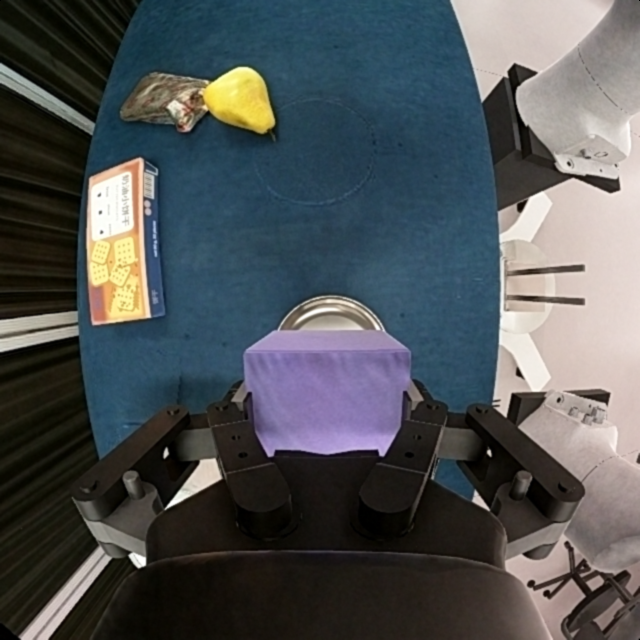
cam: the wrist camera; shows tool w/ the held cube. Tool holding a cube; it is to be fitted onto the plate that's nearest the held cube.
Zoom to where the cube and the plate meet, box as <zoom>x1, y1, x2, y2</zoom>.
<zoom>260, 230, 480, 450</zoom>
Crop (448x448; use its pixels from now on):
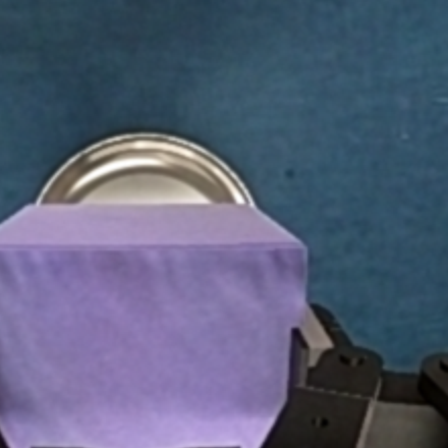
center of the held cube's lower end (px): (139, 317)
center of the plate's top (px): (144, 259)
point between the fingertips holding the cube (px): (138, 326)
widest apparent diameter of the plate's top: 194 px
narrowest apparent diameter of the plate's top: 187 px
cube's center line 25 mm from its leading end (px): (139, 343)
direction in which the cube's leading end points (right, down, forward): [0.02, -0.09, 1.00]

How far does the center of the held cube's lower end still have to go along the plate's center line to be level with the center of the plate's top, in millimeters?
Unclear from nearly end-on: probably 131 to 167 mm. A side view would help.
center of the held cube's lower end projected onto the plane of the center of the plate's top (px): (141, 234)

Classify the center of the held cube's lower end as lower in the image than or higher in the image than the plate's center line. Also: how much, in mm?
14 mm higher

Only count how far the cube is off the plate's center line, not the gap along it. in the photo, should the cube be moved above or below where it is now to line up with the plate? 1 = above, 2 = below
2

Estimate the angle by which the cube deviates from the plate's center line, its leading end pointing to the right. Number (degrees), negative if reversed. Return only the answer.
-0.5
